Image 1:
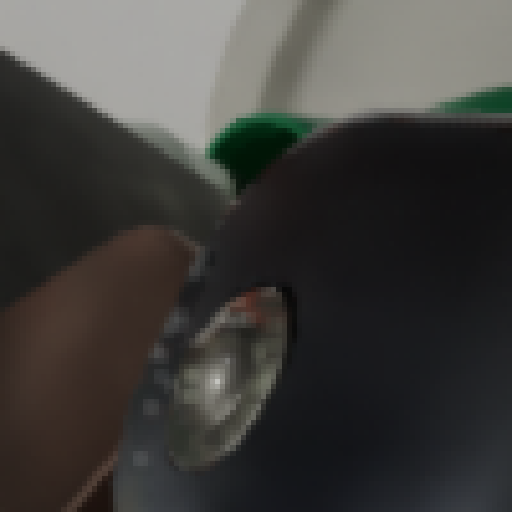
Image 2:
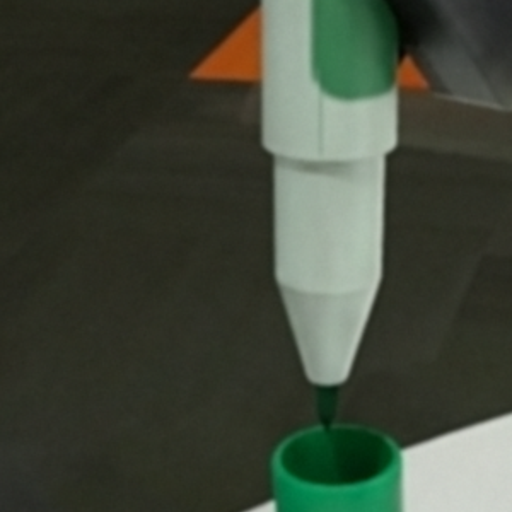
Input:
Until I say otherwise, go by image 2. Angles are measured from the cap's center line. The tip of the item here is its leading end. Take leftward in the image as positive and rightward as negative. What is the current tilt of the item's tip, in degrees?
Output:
3°
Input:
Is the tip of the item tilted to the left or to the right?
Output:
The tip is tilted to the left.
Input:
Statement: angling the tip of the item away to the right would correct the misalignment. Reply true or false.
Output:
true
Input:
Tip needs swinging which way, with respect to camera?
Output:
Away from the camera.
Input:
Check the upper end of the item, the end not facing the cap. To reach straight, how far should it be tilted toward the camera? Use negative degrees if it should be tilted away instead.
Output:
4°
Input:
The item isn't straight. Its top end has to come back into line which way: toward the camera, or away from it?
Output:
toward
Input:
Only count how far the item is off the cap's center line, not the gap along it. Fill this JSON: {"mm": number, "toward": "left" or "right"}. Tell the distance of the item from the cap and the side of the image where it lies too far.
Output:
{"mm": 0.7, "toward": "left"}
